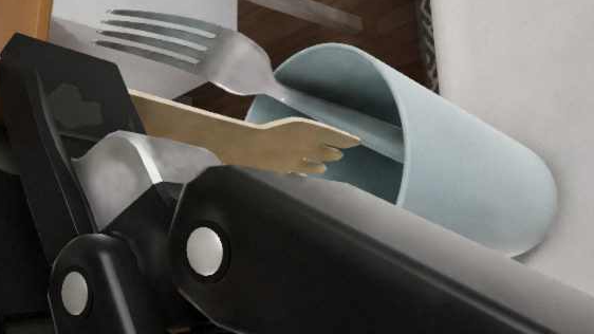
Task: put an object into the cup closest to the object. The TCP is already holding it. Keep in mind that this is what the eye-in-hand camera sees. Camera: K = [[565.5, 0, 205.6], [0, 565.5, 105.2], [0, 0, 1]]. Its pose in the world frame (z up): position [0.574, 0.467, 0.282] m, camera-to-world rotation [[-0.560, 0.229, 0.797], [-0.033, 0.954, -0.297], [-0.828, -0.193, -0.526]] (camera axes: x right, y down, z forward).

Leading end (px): (331, 163)
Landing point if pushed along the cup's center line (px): (341, 165)
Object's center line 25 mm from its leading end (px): (293, 155)
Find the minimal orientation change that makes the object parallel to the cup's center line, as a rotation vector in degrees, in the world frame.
[5, 17, 0]
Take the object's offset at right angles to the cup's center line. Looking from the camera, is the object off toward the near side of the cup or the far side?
Near side
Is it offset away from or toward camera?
Toward
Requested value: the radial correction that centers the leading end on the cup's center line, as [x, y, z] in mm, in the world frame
[17.2, -4.1, 0.0]
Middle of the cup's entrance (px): (305, 161)
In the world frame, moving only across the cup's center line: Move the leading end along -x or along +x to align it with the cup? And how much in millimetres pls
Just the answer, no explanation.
17.2 mm +x
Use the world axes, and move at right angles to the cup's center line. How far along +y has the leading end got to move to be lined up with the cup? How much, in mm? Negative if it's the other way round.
-4.1
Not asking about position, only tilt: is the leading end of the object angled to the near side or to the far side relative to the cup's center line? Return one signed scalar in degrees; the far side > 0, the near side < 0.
17.6
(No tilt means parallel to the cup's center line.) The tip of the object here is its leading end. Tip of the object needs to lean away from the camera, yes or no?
No
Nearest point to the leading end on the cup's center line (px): (296, 159)
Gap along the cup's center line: 4.8 mm
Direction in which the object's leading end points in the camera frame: [0.63, 0.17, 0.76]
